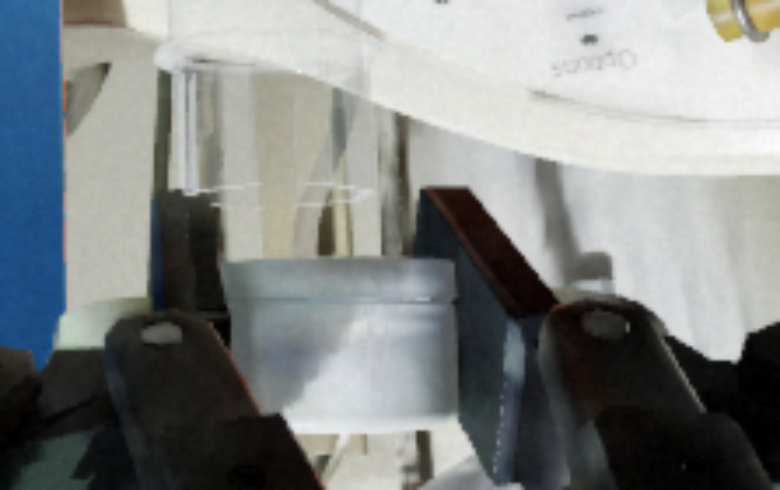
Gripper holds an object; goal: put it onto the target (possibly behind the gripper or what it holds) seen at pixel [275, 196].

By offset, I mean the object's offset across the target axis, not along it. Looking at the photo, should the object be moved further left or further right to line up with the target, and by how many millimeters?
Further left, 6.5 mm
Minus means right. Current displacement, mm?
-6.5 mm
